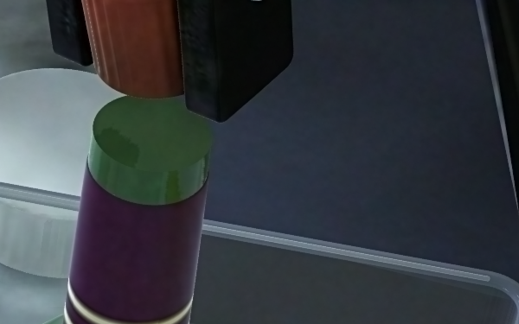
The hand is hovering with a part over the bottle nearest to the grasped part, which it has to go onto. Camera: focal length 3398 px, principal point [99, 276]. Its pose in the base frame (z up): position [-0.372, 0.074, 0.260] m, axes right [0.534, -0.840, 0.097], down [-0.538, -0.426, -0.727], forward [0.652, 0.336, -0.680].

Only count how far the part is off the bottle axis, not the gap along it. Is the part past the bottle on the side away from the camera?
No
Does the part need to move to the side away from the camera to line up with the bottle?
Yes
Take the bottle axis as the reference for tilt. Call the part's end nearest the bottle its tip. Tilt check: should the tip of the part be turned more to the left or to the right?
left
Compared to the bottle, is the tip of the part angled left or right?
Right.
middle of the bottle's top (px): [152, 131]
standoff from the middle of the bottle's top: 19 mm
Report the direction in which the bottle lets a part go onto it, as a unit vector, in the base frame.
[0.00, 0.00, -1.00]
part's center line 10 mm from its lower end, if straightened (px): [171, 4]
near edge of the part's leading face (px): [158, 100]
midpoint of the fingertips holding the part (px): [174, 58]
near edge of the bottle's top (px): [147, 171]
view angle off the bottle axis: 50°
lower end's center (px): [164, 51]
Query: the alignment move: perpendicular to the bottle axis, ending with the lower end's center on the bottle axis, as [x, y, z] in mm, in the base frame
[1.8, 1.0, 0.0]
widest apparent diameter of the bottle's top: 120 px
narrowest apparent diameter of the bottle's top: 78 px
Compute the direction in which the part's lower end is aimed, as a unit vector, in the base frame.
[0.16, -0.18, -0.97]
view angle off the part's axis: 49°
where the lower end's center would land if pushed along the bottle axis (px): [151, 139]
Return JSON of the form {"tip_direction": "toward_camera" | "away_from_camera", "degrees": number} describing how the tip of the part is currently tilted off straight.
{"tip_direction": "away_from_camera", "degrees": 3}
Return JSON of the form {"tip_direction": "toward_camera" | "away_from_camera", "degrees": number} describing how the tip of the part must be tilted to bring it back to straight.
{"tip_direction": "toward_camera", "degrees": 3}
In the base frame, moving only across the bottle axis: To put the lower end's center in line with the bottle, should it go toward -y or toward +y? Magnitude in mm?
+y, 1 mm
